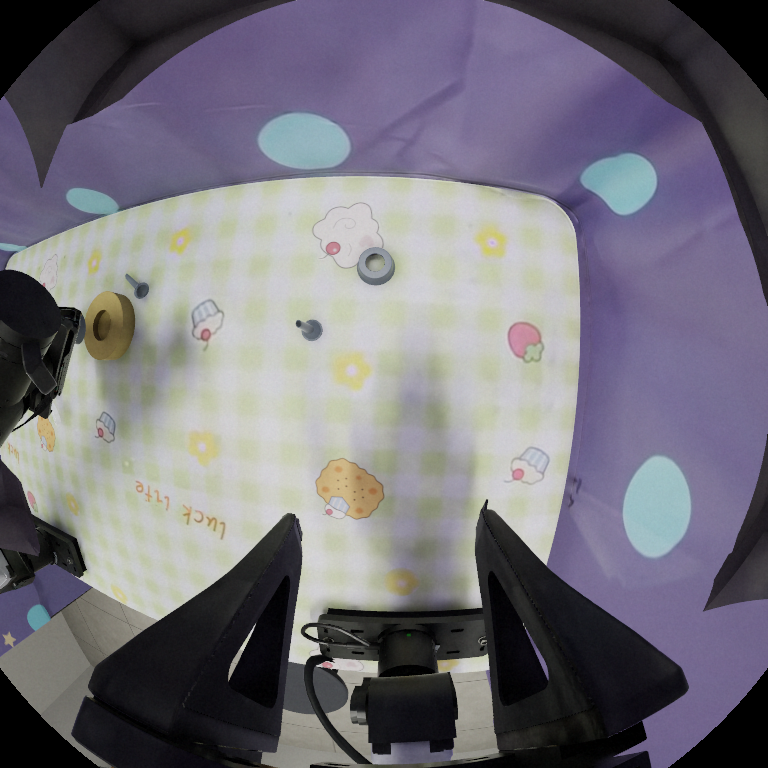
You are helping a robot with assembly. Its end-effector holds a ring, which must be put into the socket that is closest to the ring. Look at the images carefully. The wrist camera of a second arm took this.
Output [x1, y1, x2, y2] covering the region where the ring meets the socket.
[40, 270, 140, 370]
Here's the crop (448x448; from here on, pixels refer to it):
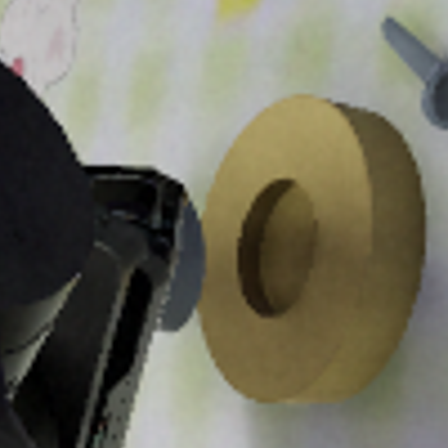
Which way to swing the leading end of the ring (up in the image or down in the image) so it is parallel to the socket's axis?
down
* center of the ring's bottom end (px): [170, 260]
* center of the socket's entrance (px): [275, 247]
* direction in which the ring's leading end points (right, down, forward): [0.06, -0.16, 0.99]
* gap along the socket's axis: 36.2 mm
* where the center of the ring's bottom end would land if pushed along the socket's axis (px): [267, 272]
